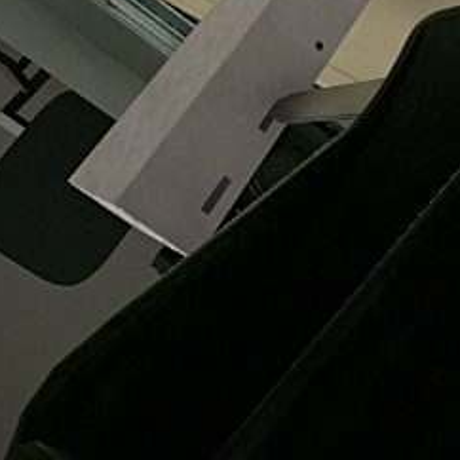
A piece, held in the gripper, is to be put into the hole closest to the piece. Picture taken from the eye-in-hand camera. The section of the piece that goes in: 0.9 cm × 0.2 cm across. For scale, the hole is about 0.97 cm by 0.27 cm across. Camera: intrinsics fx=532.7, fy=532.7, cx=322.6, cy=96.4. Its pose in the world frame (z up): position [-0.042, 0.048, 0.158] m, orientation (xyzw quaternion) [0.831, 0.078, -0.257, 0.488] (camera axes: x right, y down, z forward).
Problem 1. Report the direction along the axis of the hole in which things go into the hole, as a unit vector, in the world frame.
[-0.81, -0.59, 0.00]
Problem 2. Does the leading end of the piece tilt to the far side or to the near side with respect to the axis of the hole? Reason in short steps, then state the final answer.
Leading end at [274, 109]
20 mm back along its center line: [337, 102]
If it were straight, that would be at [327, 112]
The difference has a component of 9.8 px to the far side
At about 3.7 px/mm, that's 9.8 / 3.7 = 2.6 mm
Its back end leans asin(2.6 / 20) = 7° that way, so its leading end points to the near side
Final answer: Near side
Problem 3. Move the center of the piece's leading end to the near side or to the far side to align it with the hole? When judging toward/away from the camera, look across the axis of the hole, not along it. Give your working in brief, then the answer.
Leading end at [274, 109], hole at [271, 115]
Gap along the axis ≈ 5.7 mm
Pushed straight in, it lands at [261, 109]
Its miss has a component of 10.4 px to the near side
Scale that way ≈ 3.44 px/mm
Offset = 10.4 / 3.44 = 3.0 mm
Final answer: Far side
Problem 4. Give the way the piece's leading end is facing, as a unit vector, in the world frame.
[-0.82, -0.54, 0.16]
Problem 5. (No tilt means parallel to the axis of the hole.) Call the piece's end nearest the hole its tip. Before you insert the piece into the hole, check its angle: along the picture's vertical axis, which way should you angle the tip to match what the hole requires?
Up
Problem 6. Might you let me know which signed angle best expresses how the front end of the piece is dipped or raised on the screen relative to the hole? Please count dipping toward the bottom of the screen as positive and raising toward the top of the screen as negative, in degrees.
+6°
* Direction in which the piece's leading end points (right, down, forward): [-0.72, 0.09, 0.69]
